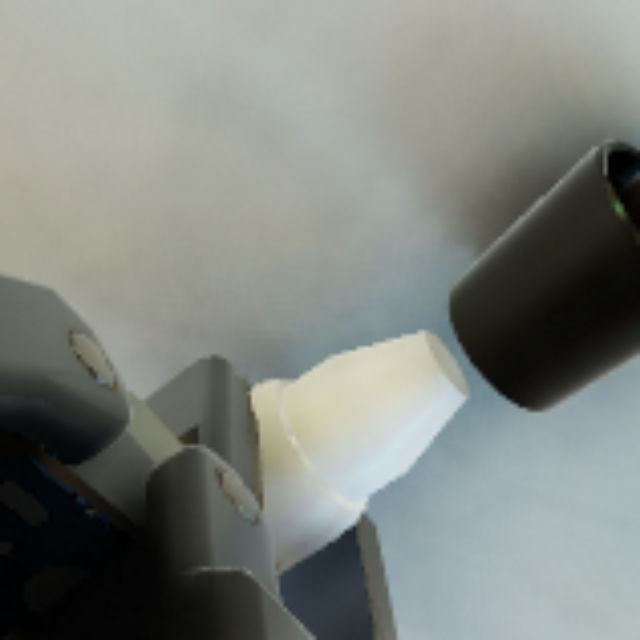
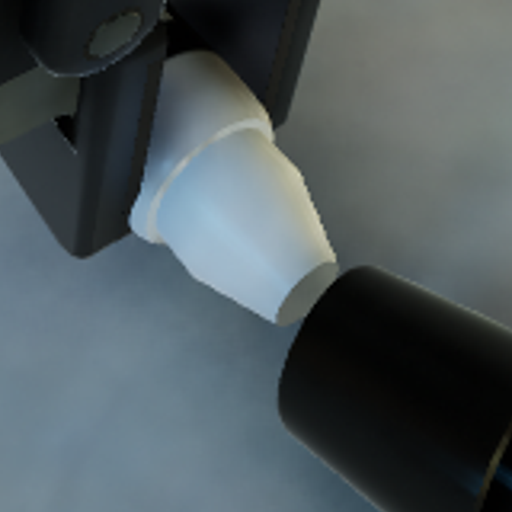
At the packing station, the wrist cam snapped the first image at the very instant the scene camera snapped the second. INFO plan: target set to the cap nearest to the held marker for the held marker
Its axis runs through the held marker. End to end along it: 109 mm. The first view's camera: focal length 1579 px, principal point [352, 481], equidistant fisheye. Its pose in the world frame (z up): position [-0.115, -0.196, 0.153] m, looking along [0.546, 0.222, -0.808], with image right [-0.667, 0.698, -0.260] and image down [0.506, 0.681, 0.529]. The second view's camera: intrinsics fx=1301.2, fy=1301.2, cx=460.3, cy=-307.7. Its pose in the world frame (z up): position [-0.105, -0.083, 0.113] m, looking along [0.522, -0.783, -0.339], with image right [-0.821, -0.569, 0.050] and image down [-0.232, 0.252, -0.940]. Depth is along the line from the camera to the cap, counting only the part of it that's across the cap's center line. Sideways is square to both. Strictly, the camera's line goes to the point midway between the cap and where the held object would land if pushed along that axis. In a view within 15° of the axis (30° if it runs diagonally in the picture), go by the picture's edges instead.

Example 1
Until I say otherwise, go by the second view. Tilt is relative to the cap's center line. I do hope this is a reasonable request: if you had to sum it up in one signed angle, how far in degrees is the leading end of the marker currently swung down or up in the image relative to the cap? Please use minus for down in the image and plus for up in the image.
-15.3°
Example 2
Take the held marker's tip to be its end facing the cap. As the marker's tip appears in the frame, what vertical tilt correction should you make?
Tip tilted up
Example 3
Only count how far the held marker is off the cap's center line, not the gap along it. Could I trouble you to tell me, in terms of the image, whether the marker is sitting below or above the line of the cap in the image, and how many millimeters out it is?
Above, 2.8 mm
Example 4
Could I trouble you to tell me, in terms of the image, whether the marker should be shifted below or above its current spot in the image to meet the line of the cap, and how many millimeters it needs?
Below, 2.8 mm
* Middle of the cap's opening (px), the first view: [503, 346]
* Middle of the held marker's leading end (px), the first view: [447, 363]
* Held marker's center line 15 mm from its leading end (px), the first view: [331, 438]
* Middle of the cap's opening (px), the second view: [333, 346]
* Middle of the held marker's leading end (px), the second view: [307, 293]
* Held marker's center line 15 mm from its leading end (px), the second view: [219, 190]
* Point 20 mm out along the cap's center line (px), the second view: [186, 252]
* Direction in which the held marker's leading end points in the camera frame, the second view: [0.69, 0.49, -0.54]
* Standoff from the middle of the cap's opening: 5.5 mm
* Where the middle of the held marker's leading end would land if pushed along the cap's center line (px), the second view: [349, 319]
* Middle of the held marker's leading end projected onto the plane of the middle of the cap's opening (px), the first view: [484, 334]
